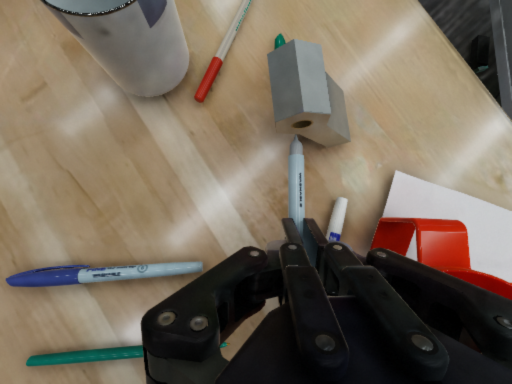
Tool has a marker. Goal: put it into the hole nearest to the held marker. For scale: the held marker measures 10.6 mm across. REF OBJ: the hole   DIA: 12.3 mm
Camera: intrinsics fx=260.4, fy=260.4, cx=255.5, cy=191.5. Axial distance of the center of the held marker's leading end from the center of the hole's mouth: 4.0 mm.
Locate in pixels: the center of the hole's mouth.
(302, 124)
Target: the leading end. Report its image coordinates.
(295, 134)
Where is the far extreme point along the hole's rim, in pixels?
(302, 127)
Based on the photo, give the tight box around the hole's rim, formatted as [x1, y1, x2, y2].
[292, 120, 311, 128]
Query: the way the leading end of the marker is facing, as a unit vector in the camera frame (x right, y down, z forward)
[0.01, -0.99, 0.12]
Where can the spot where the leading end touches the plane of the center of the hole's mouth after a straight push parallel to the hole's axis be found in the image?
(295, 128)
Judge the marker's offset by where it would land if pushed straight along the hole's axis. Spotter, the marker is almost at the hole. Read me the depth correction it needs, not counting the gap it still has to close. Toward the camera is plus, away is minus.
+6.0 mm
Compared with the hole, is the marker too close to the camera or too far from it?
Too far
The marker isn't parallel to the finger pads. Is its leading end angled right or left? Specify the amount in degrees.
0°
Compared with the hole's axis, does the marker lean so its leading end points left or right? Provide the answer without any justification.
Right
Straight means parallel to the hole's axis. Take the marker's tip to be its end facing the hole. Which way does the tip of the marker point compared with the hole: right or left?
Right
